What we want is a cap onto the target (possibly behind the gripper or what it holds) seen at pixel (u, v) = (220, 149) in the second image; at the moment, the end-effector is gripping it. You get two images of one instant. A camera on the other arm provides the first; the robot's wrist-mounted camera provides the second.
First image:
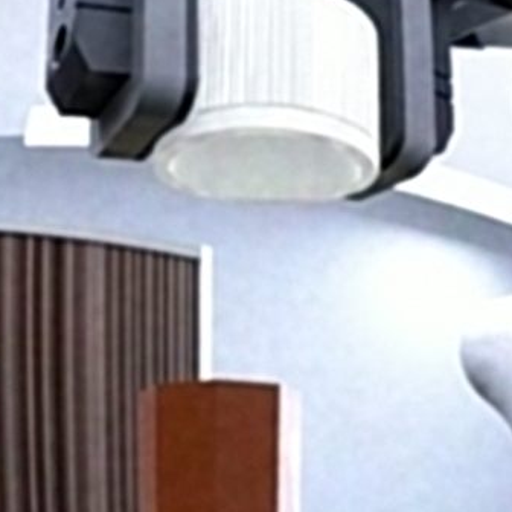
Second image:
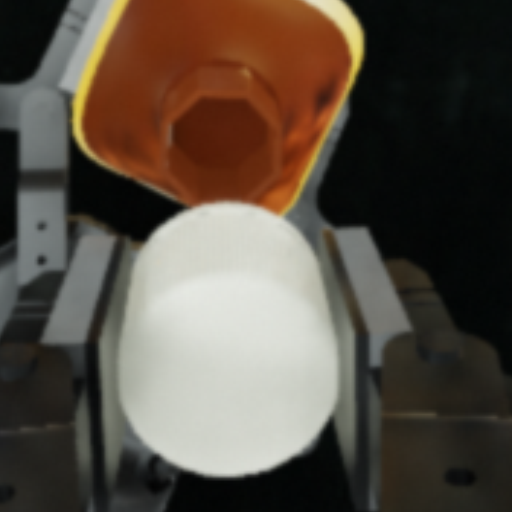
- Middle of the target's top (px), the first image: (218, 391)
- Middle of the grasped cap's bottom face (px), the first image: (265, 170)
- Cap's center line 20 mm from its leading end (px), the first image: (267, 57)
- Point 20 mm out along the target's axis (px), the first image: (219, 267)
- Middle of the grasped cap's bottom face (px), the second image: (226, 293)
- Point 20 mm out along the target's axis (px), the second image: (222, 182)
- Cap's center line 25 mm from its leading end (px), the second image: (229, 378)
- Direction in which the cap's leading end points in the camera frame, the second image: [-0.04, -0.20, 0.98]
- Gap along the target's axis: 32 mm
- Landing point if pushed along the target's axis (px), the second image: (223, 224)
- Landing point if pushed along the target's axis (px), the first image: (265, 378)
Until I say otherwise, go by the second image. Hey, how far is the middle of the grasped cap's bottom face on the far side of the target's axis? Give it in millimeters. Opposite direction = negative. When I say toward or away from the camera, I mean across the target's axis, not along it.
14
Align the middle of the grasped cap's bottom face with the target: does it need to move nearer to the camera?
Yes
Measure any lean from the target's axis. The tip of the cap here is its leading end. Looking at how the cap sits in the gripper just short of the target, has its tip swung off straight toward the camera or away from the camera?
Its tip has swung 2° toward the camera.
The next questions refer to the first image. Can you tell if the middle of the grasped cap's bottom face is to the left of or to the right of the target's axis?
Right
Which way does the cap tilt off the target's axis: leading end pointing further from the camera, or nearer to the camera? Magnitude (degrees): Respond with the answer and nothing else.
Further, 2°
